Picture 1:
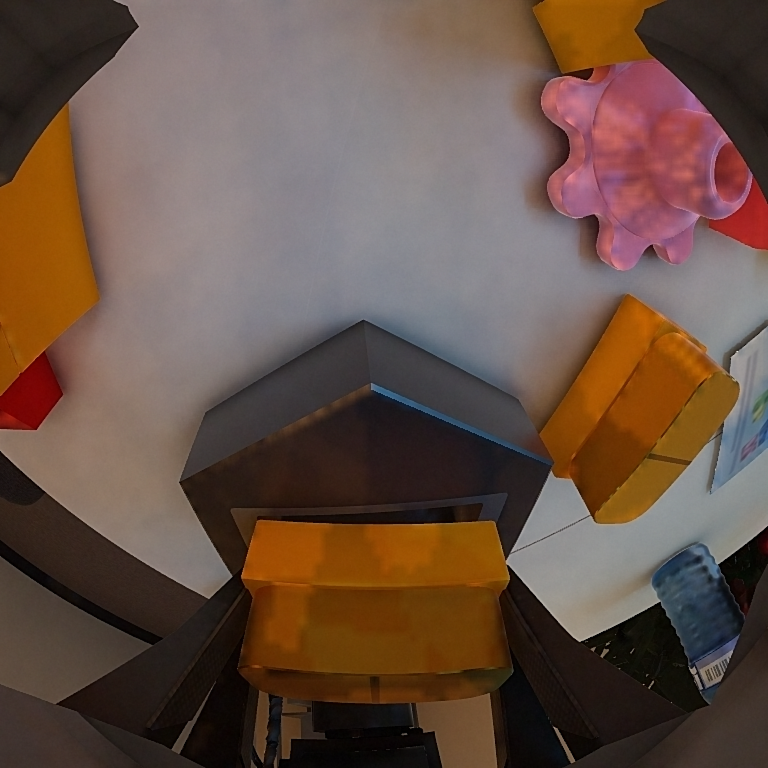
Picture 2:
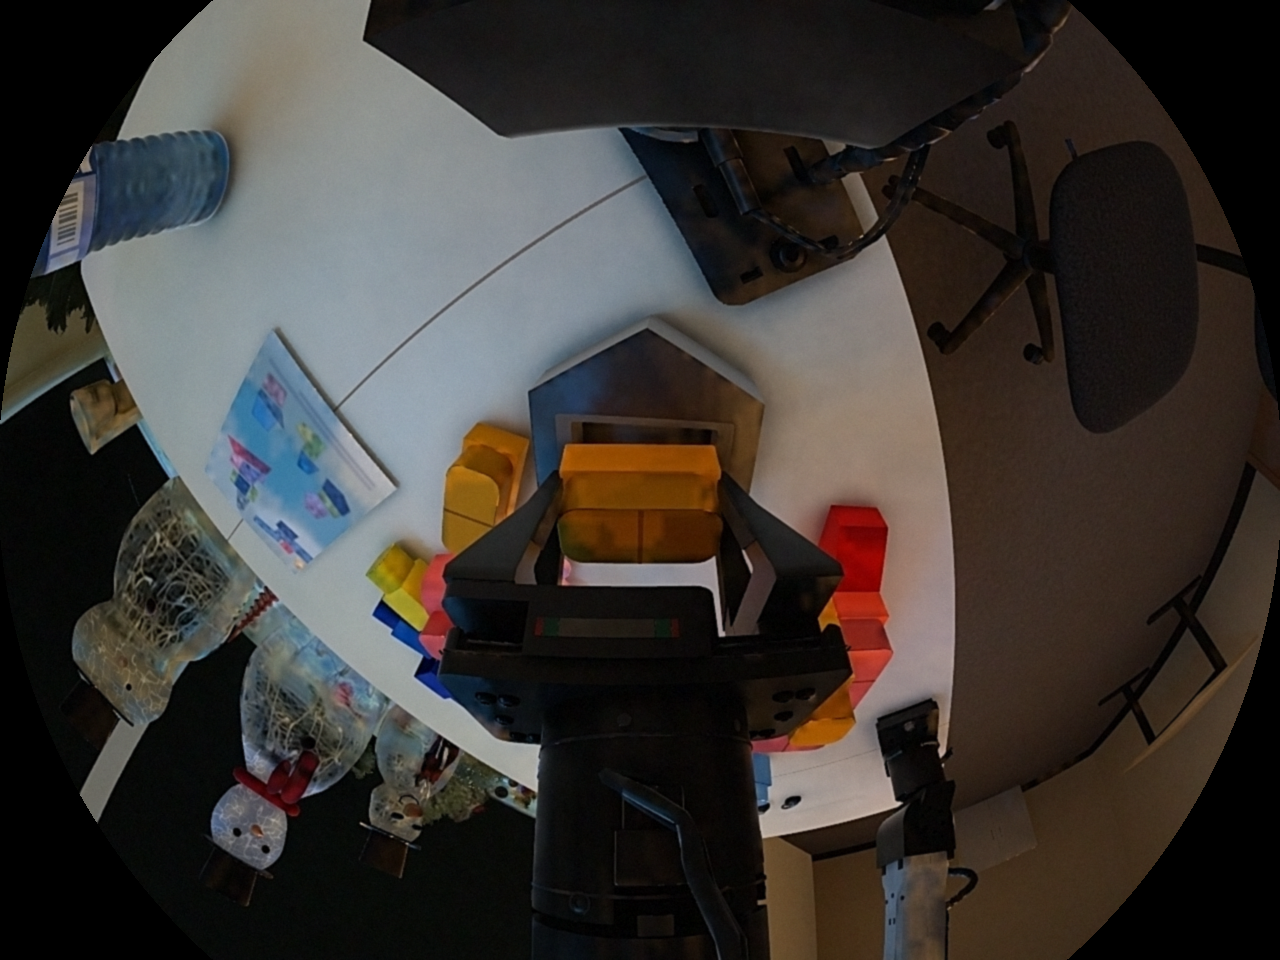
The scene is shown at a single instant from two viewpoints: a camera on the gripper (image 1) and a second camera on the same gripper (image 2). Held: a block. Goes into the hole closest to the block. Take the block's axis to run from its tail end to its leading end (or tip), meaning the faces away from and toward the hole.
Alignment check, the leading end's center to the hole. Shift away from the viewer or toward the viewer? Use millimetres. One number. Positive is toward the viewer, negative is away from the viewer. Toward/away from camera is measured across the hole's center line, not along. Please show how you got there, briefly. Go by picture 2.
Picture 2: leading end at (639, 473), hole at (642, 457)
Picture 1: leading end at (375, 557), hole at (371, 542)
Let g be the gap along the axis, d the offset away from picture 2's camera, and s the offset to the right in picture 2
s ≈ -0.2 mm
In picture 2 it looks 7.1 mm out along the axis: 0.49 g + 0.87 d = 7.1
In picture 1 it looks 4.2 mm out along the axis: 0.86 g - 0.51 d - 0.08 s = 4.2
Solving: g = 7.3 mm, d = 4.1 mm
So: 4.1
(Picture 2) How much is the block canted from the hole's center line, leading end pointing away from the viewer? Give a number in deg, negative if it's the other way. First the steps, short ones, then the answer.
If it were straight, the block would be seen about 32° from end-on
It's seen about 37° from end-on
Its tail end leans 37 - 32 = 5° away from the viewer, so its leading end points toward the viewer
So: -5
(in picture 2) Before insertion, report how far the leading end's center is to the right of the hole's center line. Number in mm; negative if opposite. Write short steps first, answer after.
Leading end at (639, 473), hole at (642, 457)
Gap along the axis ≈ 7.3 mm
Pushed straight in, it lands at (640, 465)
Its miss has a component of 0.5 px to the left
Scale that way ≈ 2.25 px/mm
Offset = 0.5 / 2.25 = 0.2 mm
So: -0.2
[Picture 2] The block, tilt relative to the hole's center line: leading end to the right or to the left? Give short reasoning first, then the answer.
Leading end at (639, 473)
30 mm back along its center line: (640, 521)
If it were straight, that would be at (633, 515)
The difference has a component of 7.9 px to the right
At about 2.65 px/mm, that's 7.9 / 2.65 = 3.0 mm
Its tail end leans asin(3.0 / 30) = 6° that way, so its leading end points to the left
So: left
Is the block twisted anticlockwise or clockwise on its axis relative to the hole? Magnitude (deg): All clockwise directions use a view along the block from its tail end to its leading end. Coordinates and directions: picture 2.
0°
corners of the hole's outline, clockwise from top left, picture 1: (255, 515), (484, 502), (464, 557), (277, 569)
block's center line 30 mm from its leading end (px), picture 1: (375, 655)
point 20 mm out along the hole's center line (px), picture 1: (377, 602)
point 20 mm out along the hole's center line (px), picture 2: (638, 482)
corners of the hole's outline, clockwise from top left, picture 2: (570, 421), (718, 430), (710, 492), (574, 483)
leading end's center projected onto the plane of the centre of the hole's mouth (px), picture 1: (373, 535)
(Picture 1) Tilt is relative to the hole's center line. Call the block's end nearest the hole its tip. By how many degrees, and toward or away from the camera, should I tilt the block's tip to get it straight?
5 degrees, toward the camera.
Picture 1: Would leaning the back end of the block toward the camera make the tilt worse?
Yes
